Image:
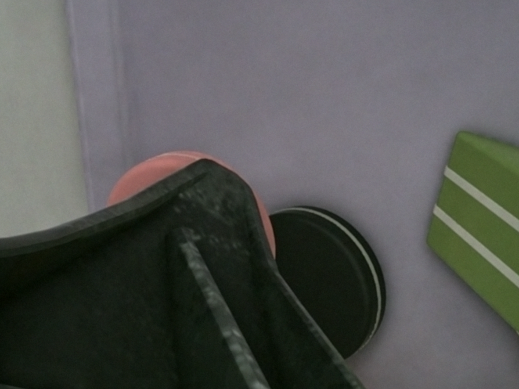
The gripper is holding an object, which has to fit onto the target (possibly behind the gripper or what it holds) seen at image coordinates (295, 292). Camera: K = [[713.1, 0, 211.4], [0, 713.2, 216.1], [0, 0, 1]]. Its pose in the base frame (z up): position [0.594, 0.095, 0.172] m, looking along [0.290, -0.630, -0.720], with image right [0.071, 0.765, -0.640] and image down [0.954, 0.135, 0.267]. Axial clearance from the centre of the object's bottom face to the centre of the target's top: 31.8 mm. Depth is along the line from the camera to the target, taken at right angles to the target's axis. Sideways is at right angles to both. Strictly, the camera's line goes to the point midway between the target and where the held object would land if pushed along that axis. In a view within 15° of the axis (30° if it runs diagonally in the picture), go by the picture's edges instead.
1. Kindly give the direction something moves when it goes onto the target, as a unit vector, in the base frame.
[0.00, 0.00, -1.00]

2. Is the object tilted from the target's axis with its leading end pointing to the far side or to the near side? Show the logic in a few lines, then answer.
If it were straight, the object would be seen about 46° from end-on
It's seen about 38° from end-on
Its tail end leans 46 - 38 = 8° to the near side, so its leading end points to the far side
Final answer: Far side

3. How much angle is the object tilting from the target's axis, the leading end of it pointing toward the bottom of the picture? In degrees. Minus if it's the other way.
-6

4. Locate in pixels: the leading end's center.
[198, 235]

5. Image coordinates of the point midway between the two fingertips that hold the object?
[127, 222]

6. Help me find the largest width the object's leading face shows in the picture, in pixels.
175 px

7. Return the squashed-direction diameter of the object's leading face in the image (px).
138 px

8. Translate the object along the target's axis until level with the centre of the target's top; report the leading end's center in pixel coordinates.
[271, 203]

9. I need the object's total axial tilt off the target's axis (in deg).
10°
